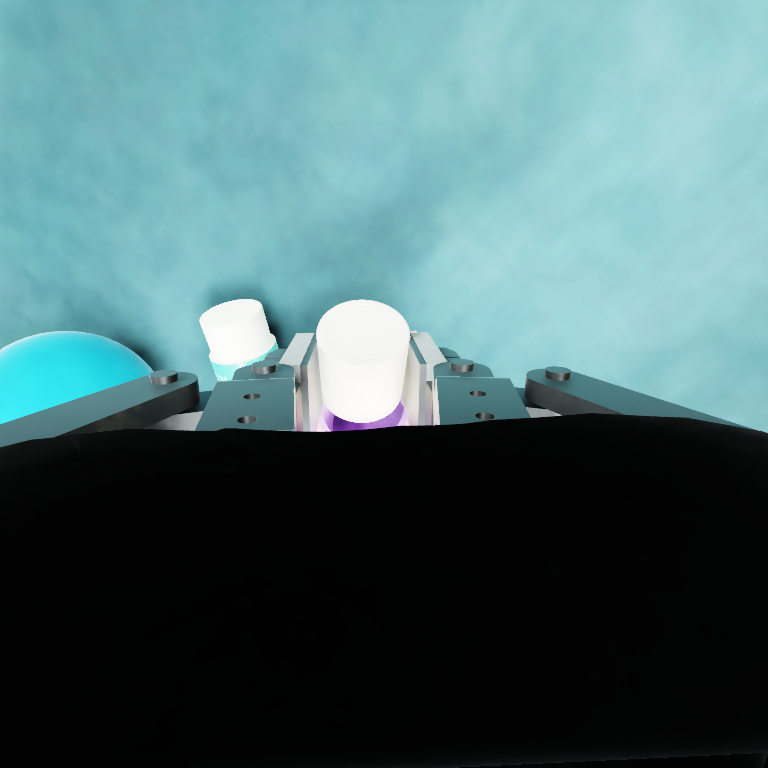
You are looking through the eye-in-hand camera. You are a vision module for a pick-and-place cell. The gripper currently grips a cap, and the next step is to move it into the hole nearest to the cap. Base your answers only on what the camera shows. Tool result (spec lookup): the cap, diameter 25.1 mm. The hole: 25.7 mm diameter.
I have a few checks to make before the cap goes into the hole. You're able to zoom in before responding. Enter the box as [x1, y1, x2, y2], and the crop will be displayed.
[250, 270, 460, 480]
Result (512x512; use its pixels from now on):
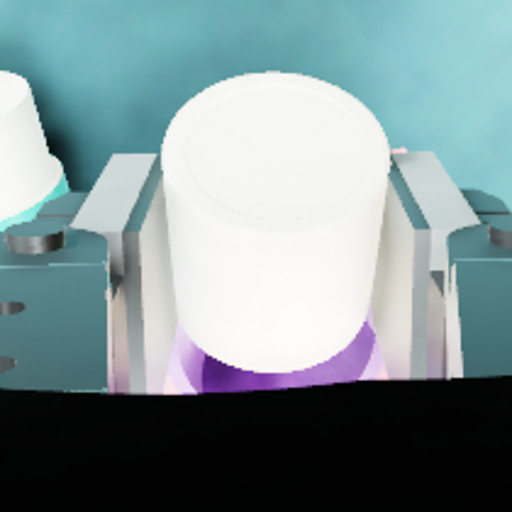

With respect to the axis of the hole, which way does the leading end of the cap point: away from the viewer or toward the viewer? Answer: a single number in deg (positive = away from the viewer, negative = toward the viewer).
-8

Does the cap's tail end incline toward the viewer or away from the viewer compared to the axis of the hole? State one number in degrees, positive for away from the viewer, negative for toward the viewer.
8

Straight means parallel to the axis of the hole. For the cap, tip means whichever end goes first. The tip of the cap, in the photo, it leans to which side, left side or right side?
left

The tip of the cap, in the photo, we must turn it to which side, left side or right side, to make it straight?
right

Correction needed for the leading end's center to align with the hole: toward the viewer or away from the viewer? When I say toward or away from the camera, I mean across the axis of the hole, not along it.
Toward

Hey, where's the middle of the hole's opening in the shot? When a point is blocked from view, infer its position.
(275, 329)

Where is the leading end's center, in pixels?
(271, 289)

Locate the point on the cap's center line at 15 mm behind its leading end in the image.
(274, 213)

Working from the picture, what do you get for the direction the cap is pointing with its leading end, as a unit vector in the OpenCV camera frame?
[-0.06, 0.60, 0.80]

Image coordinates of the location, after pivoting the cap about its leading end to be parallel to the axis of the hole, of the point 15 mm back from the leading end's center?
(251, 236)

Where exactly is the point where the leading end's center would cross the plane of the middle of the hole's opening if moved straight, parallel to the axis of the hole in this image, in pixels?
(276, 302)
